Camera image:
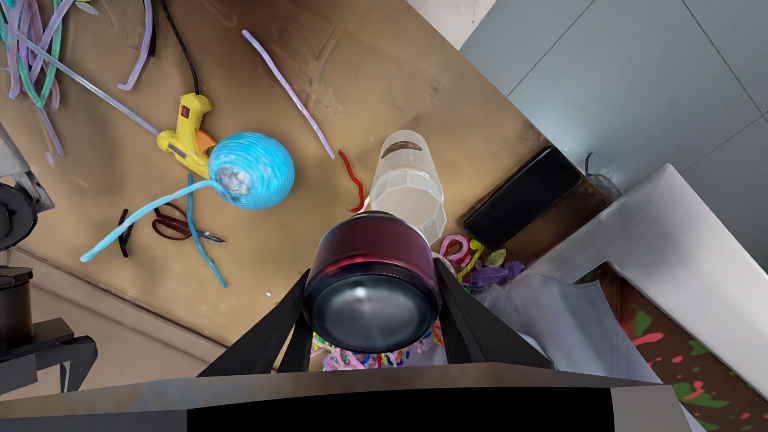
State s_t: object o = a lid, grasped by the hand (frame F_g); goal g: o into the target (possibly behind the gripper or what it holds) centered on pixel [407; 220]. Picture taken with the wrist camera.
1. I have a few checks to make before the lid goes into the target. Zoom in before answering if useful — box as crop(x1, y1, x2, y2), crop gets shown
crop(270, 120, 500, 350)
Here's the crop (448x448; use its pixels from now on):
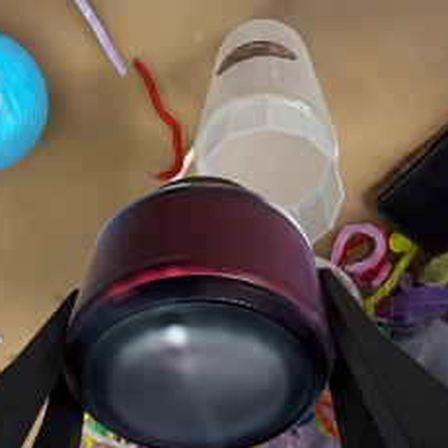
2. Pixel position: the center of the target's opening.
(267, 196)
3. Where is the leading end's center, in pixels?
(204, 229)
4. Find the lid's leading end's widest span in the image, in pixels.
131 px
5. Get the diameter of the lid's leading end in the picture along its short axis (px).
104 px
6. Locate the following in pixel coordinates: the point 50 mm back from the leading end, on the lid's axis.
(200, 338)
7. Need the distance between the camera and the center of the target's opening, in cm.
21.3 cm
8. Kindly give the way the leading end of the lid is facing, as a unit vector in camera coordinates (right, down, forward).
[-0.01, -0.52, 0.86]
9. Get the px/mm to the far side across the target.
2.1
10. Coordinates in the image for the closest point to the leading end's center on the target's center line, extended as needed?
(269, 240)
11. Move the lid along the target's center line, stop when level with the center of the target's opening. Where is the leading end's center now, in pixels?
(211, 186)
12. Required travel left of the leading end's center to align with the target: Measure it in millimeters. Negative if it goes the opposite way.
-23.3
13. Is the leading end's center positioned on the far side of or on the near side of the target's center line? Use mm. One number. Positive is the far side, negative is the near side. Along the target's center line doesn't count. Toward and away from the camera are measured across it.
-3.1
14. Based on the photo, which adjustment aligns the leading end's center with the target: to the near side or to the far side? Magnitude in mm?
far side, 3.1 mm
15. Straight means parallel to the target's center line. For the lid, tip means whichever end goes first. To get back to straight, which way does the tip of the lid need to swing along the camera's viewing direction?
Away from the camera
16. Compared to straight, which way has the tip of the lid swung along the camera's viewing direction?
Toward the camera
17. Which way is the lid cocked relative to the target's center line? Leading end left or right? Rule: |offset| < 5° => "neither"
neither
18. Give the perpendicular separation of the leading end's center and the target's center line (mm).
23.5 mm
